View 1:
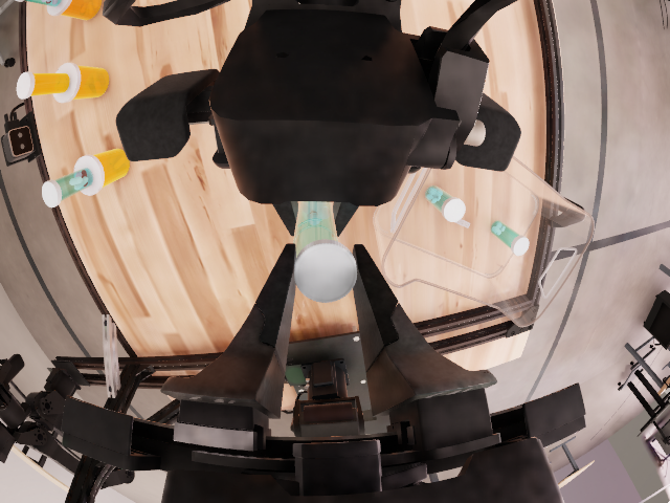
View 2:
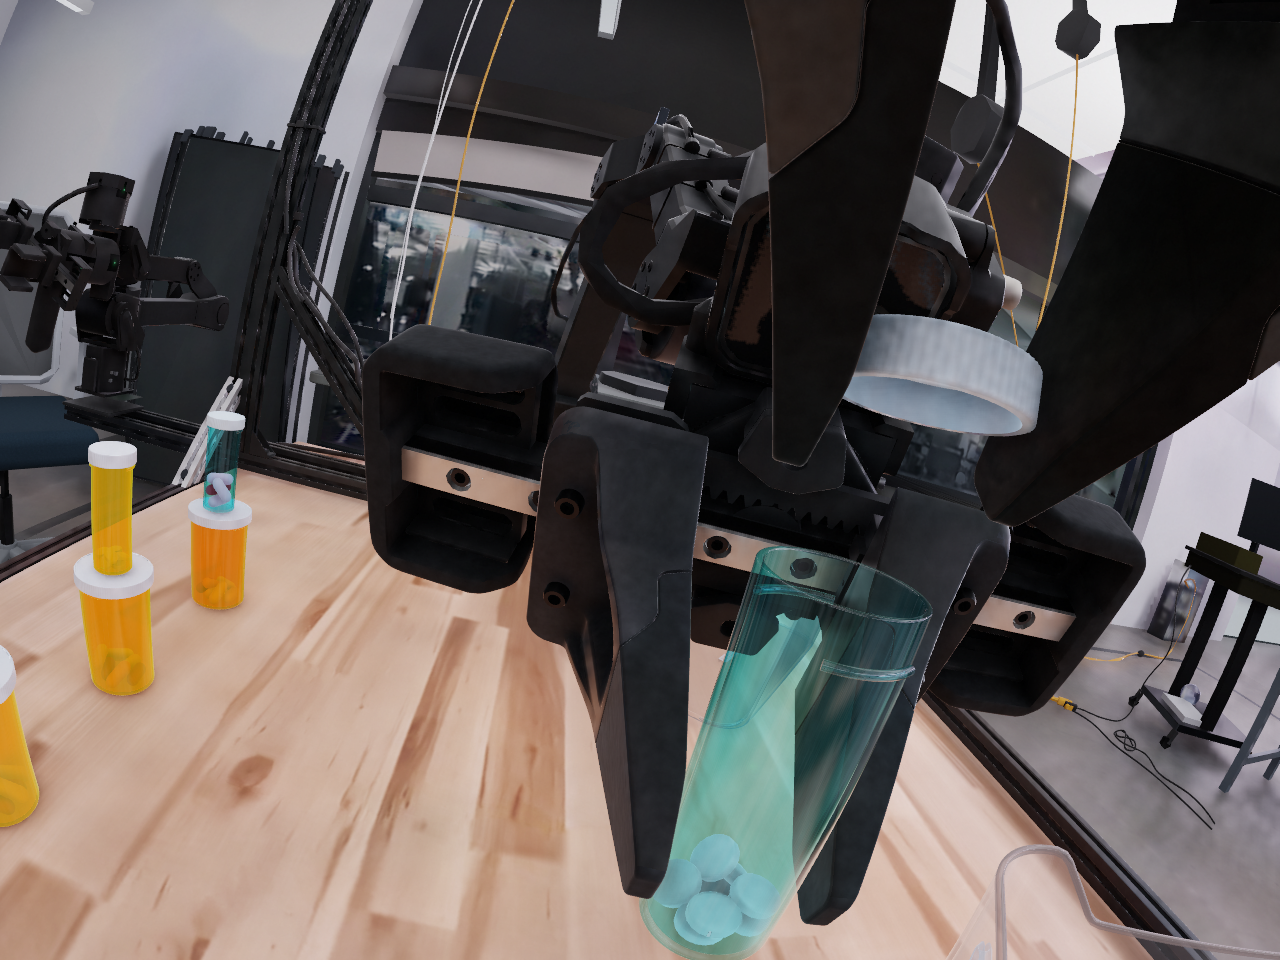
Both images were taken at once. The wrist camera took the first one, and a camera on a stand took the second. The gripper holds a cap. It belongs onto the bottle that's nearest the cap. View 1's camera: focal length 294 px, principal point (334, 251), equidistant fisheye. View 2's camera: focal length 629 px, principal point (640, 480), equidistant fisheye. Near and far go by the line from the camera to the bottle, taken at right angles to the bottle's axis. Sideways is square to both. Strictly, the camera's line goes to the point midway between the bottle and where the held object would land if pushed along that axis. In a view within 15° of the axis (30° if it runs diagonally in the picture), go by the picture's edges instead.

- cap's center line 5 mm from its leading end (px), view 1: (325, 273)
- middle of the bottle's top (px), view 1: (315, 246)
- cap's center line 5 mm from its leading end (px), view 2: (935, 367)
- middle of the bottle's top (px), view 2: (846, 579)
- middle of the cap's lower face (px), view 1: (325, 268)
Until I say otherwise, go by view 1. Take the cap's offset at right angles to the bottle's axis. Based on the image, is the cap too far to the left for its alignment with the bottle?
No
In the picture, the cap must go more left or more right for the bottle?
More left
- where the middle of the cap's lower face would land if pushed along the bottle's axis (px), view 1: (323, 245)
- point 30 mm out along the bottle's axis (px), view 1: (316, 279)
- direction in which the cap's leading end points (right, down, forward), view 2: [-0.24, 0.97, 0.01]
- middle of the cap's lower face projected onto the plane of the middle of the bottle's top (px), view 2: (872, 584)
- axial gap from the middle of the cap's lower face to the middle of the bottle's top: 22.4 mm
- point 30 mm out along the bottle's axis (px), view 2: (918, 335)
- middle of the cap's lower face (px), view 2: (928, 407)
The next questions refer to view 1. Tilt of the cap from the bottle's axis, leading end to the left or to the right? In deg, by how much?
0°
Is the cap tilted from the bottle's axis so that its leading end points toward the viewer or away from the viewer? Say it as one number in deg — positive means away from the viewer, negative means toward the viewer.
10
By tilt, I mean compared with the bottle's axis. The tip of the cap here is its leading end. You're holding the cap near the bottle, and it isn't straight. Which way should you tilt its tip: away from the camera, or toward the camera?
toward
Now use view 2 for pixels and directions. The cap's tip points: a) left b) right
b
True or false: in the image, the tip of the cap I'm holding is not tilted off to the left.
True
